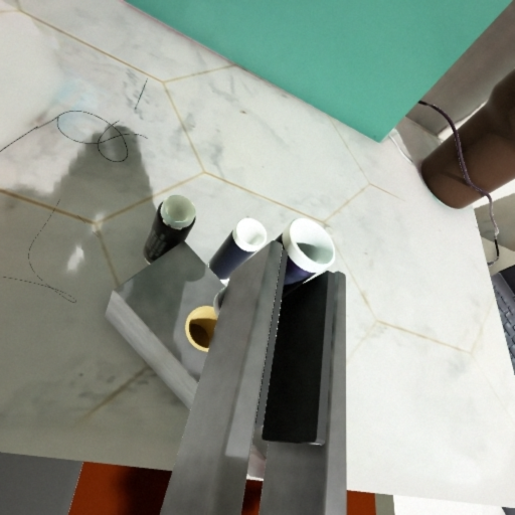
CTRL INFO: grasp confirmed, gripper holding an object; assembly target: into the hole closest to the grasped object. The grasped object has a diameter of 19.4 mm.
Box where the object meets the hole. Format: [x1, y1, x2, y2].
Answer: [110, 180, 340, 410]
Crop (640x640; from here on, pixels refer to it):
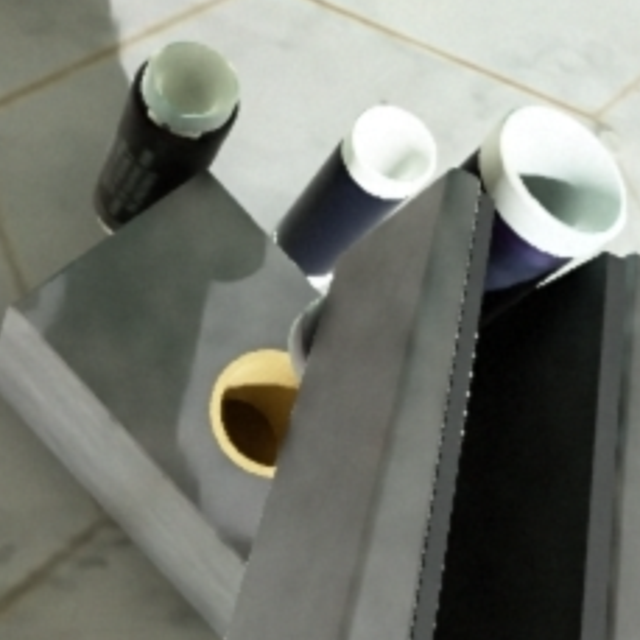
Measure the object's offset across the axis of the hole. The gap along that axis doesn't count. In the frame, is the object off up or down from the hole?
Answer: up
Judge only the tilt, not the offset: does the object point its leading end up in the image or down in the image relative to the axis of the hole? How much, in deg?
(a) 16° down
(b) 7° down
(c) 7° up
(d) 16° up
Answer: b
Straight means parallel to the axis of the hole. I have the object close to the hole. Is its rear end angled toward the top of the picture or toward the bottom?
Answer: Top
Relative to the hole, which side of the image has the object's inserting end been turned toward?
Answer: Left
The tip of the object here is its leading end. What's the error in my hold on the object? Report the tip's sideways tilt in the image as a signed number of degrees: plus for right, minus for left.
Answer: -5°
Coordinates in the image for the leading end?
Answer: [342, 358]
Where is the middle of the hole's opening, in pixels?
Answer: [273, 411]
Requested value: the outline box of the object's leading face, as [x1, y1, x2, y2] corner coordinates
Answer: [287, 303, 394, 415]
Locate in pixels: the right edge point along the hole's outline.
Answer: [325, 418]
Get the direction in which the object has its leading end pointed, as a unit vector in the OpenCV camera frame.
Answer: [-0.52, 0.50, 0.70]
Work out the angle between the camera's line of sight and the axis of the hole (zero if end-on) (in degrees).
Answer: 24°
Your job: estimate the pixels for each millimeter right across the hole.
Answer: 5.2
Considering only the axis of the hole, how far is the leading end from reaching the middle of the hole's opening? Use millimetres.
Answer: 30 mm
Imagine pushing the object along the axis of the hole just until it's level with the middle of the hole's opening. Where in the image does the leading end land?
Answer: [280, 406]
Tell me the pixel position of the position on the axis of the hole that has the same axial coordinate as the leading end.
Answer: [334, 363]
